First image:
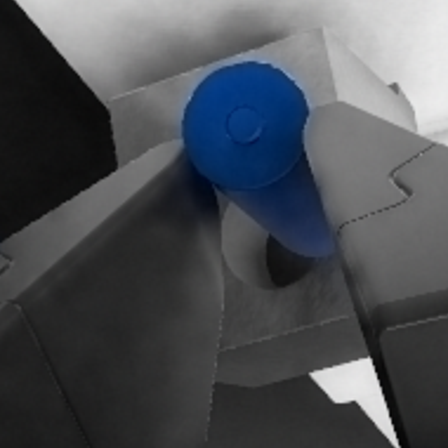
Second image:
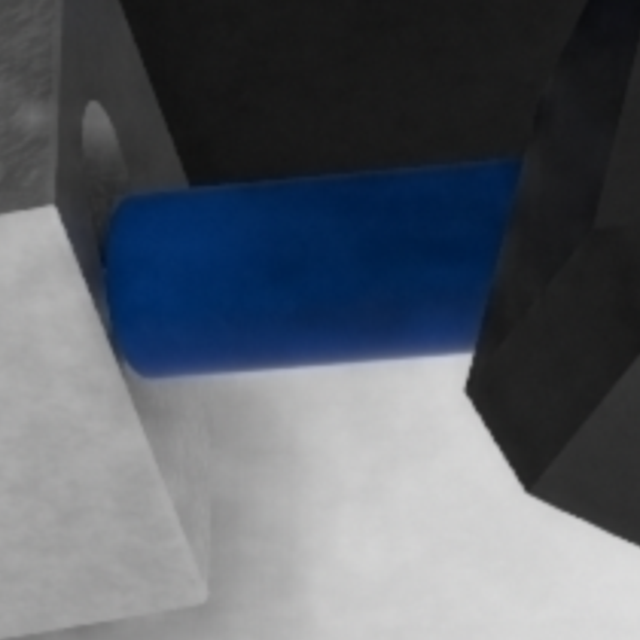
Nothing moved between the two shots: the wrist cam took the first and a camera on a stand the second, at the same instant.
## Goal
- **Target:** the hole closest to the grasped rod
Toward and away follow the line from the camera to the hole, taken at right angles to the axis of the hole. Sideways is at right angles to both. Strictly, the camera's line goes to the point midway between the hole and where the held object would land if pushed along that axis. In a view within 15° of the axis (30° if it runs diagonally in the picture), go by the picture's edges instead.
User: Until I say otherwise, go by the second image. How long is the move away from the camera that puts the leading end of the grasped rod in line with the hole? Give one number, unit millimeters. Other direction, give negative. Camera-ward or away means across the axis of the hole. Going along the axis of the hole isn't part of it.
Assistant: 5
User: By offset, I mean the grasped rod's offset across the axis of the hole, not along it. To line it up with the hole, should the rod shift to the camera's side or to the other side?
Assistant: the other side
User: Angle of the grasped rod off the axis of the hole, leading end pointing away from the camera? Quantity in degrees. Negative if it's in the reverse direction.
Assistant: 11
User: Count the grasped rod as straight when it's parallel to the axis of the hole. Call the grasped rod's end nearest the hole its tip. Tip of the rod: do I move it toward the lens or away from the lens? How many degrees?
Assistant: Toward the lens, 11°
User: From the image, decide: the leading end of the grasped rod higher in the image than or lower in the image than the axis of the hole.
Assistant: lower
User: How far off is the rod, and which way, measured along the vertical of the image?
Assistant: 6 mm toward the bottom
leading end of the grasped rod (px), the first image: (316, 208)
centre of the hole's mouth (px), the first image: (272, 231)
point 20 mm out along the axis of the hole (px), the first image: (215, 204)
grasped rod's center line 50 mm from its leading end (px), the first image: (245, 124)
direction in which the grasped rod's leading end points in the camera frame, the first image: [0.14, 0.23, 0.96]
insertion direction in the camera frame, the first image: [0.34, 0.24, 0.91]
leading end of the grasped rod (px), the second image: (134, 287)
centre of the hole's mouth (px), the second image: (113, 211)
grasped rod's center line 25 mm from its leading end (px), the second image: (439, 261)
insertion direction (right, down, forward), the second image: [-0.96, 0.18, 0.20]
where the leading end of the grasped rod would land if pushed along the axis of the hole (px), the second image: (114, 291)
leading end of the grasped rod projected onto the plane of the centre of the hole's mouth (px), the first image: (319, 210)
